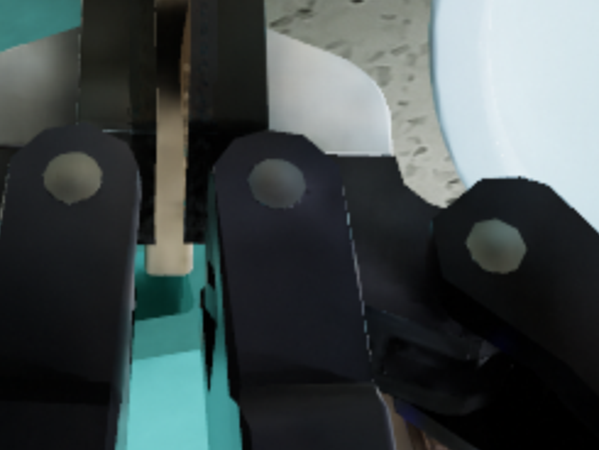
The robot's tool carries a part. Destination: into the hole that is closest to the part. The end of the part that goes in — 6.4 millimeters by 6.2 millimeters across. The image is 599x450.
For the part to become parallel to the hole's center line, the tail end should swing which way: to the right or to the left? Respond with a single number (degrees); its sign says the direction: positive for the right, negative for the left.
0

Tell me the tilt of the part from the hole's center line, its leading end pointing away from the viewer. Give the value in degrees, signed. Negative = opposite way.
7

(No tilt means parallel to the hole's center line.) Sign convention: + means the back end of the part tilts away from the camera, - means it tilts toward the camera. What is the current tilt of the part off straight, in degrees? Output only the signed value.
-7

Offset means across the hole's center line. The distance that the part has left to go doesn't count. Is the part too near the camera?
Yes

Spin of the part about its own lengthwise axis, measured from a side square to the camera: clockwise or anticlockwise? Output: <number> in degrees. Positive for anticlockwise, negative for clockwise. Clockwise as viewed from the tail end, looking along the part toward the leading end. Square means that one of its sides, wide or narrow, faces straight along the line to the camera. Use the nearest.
2

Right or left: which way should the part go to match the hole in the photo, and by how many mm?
Left, 2.2 mm

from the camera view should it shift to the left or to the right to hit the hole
to the left

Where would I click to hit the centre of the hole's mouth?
(151, 284)

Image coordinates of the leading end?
(168, 254)

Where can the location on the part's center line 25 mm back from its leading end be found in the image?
(170, 157)

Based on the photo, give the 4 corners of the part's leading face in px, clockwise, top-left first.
(144, 233), (191, 232), (192, 276), (144, 277)

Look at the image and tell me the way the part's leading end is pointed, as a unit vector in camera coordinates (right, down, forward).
[-0.02, 0.63, 0.78]

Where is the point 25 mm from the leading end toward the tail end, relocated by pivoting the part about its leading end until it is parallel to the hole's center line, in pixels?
(171, 135)

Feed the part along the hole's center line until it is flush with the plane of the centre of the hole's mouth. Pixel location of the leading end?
(167, 293)

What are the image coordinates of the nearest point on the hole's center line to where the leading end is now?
(151, 244)
